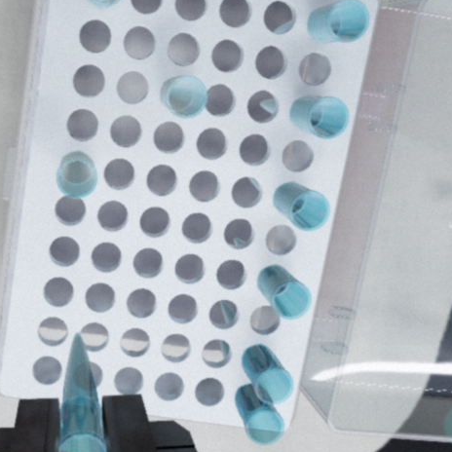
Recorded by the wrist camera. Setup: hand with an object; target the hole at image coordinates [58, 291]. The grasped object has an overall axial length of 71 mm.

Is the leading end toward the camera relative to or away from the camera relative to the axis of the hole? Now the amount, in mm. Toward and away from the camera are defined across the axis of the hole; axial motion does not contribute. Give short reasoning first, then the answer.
Leading end at (77, 335), hole at (58, 291)
Gap along the axis ≈ 12.2 mm
Pushed straight in, it lands at (77, 320)
Its miss has a component of 28.4 px away from the camera
Scale that way ≈ 3.82 px/mm
Offset = 28.4 / 3.82 = 7.4 mm
Answer: 7.4 mm away
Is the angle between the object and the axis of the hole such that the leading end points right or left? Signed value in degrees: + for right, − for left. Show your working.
Leading end at (77, 335)
50 mm back along its center line: (81, 412)
If it were straight, that would be at (79, 419)
The difference has a component of 1.3 px right
At about 5.4 px/mm, that's 1.3 / 5.4 = 0.2 mm
Its rear end leans asin(0.2 / 50) = 0° that way
Answer: 0
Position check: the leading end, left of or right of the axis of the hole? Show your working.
Leading end at (77, 335), hole at (58, 291)
Gap along the axis ≈ 12.2 mm
Pushed straight in, it lands at (77, 320)
Its miss has a component of 18.8 px right
Scale that way ≈ 3.97 px/mm
Offset = 18.8 / 3.97 = 4.7 mm
Answer: right
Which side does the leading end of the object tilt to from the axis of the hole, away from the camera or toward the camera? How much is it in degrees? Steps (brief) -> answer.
Leading end at (77, 335)
50 mm back along its center line: (81, 412)
If it were straight, that would be at (79, 419)
The difference has a component of 7.0 px toward the camera
At about 5.05 px/mm, that's 7.0 / 5.05 = 1.4 mm
Its rear end leans asin(1.4 / 50) = 2° that way, so its leading end points away from the camera
Answer: 2 deg away
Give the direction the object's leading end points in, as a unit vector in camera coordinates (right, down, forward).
[-0.02, -0.19, 0.98]
